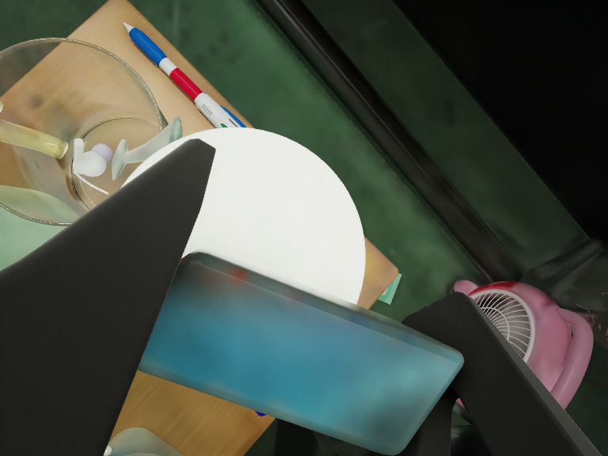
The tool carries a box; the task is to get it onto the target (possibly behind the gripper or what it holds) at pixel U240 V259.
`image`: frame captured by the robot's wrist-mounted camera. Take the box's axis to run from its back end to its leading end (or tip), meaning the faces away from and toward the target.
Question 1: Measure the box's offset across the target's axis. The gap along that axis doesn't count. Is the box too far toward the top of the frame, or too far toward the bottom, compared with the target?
Too far toward the bottom
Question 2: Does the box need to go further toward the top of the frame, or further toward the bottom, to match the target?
Further toward the top
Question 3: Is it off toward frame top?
No
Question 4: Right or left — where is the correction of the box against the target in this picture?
Left
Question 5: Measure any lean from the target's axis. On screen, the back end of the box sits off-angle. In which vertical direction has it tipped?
Up
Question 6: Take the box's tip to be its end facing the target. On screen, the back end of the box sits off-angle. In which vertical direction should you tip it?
Down
